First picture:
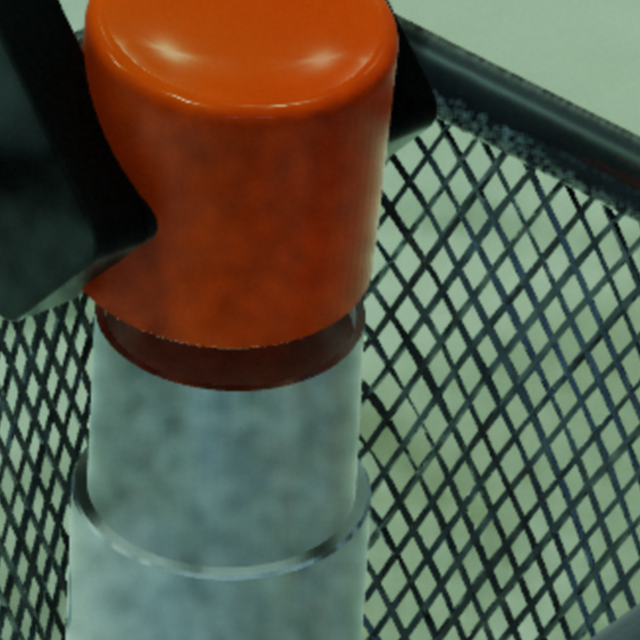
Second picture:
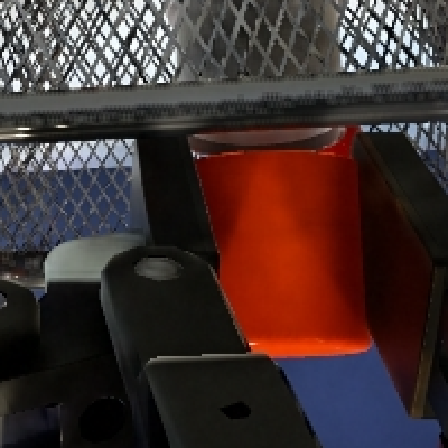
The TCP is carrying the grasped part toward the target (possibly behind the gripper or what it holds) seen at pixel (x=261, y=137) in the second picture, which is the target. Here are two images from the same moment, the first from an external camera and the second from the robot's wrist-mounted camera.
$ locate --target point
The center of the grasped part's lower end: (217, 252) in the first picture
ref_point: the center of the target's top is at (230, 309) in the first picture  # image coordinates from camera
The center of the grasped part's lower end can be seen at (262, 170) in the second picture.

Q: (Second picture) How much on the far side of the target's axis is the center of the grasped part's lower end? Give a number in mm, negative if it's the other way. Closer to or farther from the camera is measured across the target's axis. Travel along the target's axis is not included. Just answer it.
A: -1.7
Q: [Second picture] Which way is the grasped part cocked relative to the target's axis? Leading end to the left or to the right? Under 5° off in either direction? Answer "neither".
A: neither
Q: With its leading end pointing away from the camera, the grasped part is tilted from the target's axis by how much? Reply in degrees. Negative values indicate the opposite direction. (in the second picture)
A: -4.0
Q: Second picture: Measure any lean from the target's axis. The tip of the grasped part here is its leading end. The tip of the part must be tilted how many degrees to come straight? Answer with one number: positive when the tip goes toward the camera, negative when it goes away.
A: -4.0°
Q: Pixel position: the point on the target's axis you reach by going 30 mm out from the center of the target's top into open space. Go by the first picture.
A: (243, 22)
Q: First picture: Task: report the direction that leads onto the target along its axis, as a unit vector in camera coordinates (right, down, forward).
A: [-0.02, 0.81, 0.59]
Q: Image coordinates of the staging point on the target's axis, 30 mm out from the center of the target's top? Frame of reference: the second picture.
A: (271, 348)
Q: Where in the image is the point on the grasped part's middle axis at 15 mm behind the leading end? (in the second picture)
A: (267, 277)
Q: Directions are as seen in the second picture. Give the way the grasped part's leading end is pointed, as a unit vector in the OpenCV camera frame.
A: [0.00, -0.97, 0.23]
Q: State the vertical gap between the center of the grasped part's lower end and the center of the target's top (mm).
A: 5.4
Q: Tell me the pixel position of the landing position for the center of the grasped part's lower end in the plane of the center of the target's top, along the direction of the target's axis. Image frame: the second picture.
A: (260, 134)
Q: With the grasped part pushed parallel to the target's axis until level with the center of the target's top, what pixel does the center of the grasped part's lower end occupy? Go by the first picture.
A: (215, 302)
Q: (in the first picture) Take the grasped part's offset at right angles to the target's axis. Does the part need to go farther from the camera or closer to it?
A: Closer to the camera, by 1.0 mm.
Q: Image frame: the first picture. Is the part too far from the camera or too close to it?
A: Too far from the camera, by 1.0 mm.
